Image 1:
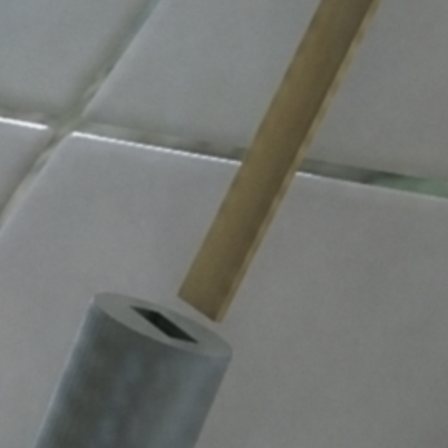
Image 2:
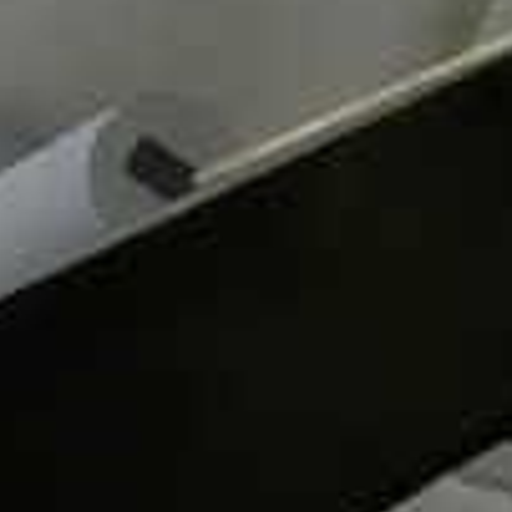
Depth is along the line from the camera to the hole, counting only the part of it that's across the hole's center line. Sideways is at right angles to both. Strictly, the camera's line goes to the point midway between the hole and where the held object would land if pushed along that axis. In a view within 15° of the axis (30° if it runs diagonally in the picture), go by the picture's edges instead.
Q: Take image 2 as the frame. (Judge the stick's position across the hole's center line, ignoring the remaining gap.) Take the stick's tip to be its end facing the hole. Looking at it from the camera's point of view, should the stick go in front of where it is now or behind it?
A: front
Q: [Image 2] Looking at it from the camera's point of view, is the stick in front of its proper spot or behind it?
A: behind
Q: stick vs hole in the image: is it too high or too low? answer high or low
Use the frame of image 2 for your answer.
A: low
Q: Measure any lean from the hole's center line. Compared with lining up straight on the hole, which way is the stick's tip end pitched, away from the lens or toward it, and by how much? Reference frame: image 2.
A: Toward the lens, 4°
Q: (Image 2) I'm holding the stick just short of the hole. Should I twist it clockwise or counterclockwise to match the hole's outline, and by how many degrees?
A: Clockwise, 14 degrees.
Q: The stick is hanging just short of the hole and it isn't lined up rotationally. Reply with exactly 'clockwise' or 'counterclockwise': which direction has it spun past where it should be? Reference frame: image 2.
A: counterclockwise
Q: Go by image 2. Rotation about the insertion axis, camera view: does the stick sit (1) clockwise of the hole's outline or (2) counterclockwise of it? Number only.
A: 2
